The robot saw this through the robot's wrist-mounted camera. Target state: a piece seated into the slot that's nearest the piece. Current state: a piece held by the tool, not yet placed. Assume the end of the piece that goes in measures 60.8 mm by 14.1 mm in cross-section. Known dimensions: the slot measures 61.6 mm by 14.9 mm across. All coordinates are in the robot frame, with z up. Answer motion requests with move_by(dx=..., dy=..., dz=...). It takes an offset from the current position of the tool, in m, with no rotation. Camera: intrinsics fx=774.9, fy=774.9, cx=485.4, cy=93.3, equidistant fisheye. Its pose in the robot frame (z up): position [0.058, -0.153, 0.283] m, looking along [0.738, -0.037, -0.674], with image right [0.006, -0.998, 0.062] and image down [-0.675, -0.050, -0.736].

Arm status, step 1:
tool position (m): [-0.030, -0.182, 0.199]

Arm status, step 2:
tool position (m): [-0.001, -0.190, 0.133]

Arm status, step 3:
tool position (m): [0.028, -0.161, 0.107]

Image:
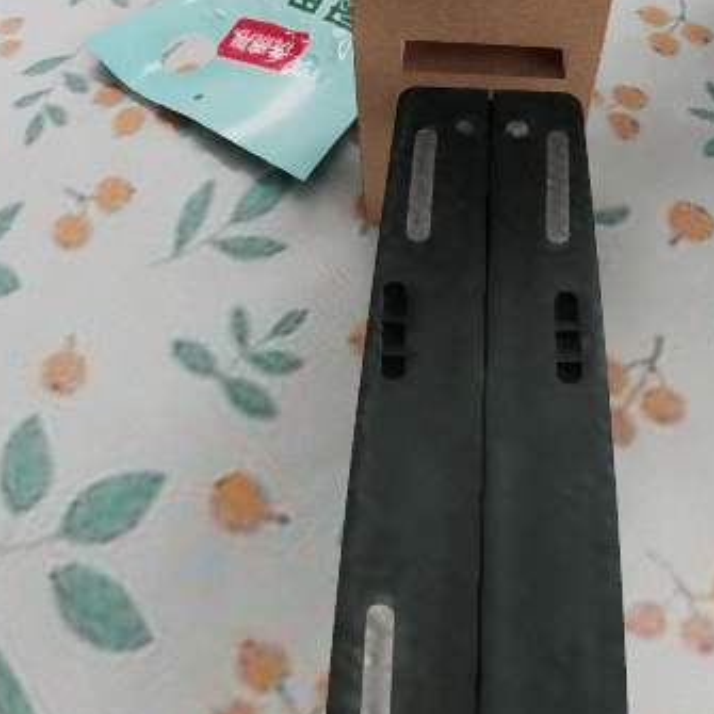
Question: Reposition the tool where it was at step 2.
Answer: move_by(dx=-0.029, dy=-0.029, dz=0.026)

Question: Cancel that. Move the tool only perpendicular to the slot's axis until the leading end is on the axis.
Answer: move_by(dx=0.000, dy=0.002, dz=-0.002)

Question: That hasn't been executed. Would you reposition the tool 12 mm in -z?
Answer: move_by(dx=0.000, dy=0.000, dz=-0.012)
